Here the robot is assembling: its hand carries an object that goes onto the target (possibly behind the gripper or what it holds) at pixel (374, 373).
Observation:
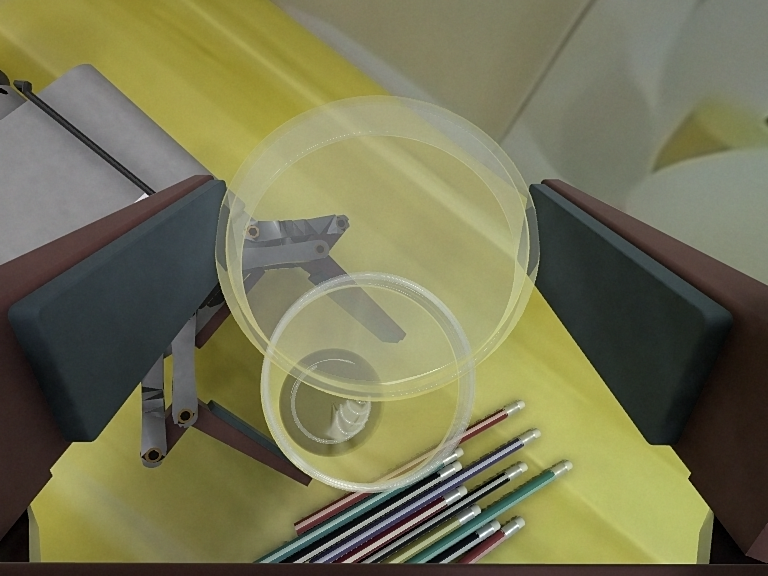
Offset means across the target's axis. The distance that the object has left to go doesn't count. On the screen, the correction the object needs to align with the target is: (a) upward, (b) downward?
(b) downward

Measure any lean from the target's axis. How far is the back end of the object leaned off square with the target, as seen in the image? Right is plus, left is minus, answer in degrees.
-11°

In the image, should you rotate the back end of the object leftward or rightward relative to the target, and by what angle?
Rightward, 11°

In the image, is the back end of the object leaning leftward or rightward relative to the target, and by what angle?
Leftward, 11°

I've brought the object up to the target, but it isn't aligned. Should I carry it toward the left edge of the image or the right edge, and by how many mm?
The right edge, 4.7 mm
